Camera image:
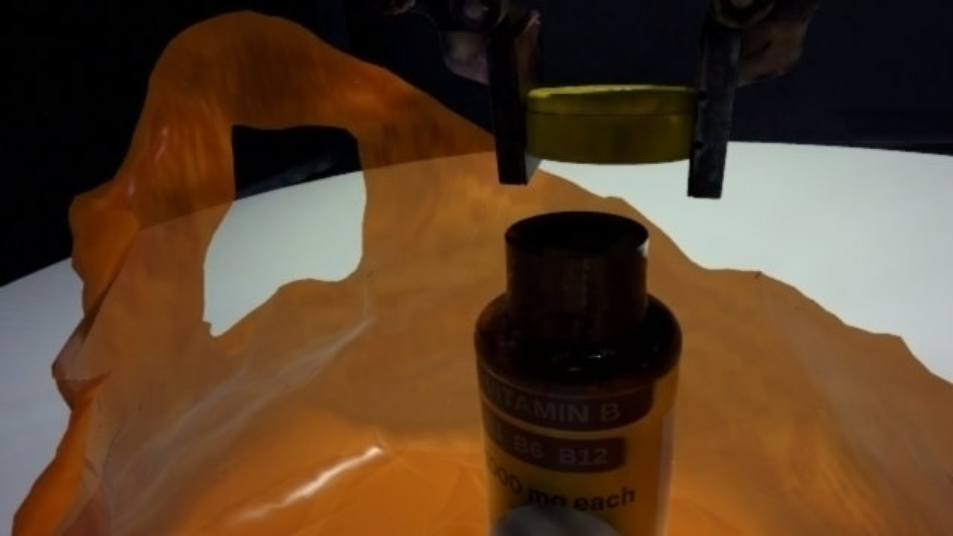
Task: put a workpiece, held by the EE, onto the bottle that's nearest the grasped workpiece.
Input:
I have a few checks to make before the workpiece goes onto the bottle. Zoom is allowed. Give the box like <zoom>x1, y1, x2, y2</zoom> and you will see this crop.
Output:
<zoom>460, 60, 770, 370</zoom>
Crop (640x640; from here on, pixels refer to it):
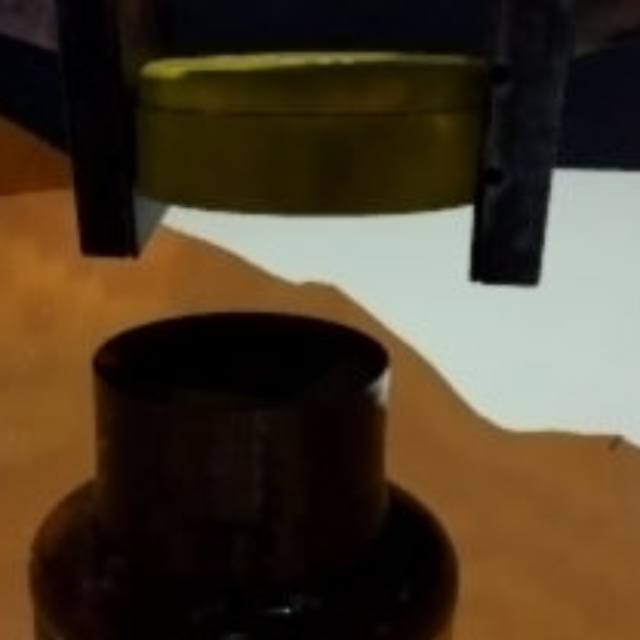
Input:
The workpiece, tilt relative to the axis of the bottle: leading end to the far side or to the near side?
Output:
near side
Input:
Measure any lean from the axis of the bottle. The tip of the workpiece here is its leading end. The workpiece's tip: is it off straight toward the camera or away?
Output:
Toward, by 5°.
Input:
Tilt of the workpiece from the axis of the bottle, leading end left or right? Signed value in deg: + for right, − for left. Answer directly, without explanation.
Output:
-1
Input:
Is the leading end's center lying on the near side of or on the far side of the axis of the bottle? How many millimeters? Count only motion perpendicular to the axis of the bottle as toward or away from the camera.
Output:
16 mm to the far side
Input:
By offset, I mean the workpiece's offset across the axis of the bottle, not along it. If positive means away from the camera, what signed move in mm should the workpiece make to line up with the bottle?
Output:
-16 mm
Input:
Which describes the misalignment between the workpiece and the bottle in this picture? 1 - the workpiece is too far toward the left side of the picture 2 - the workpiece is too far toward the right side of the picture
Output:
2
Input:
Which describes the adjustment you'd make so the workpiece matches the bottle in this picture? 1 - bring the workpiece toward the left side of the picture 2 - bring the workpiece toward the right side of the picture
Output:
1
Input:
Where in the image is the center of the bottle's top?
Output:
[238, 355]
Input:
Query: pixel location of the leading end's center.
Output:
[308, 190]
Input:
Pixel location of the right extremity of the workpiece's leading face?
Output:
[486, 191]
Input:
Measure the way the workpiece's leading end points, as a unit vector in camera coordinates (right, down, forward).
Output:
[0.02, 0.95, 0.31]
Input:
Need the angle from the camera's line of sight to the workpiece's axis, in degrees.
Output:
82
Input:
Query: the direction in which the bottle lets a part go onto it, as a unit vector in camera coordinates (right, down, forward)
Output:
[0.06, 0.92, 0.39]
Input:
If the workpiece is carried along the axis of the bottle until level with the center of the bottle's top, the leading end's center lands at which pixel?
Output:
[305, 311]
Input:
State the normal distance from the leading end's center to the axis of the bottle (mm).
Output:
18
